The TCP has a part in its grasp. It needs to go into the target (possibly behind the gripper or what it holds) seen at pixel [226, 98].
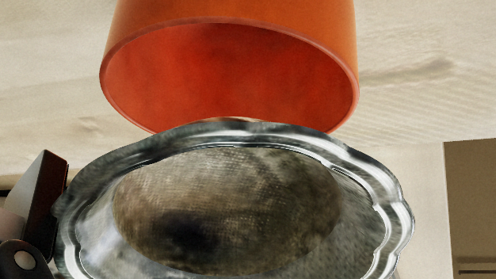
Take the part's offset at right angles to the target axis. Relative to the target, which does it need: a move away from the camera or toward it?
toward
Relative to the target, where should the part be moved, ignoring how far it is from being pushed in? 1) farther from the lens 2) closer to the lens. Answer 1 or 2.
2
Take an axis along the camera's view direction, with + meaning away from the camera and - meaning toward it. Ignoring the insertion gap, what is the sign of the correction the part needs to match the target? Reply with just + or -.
-
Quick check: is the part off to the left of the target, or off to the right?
It's off to the right.
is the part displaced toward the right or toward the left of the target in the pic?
toward the right
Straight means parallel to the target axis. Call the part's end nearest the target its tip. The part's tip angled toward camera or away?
away
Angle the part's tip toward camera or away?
toward
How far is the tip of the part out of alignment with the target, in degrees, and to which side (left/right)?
6 degrees, left
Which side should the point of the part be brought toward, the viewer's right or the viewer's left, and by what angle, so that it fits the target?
The viewer's right, 6°
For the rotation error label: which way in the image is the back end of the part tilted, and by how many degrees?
Right, 6°
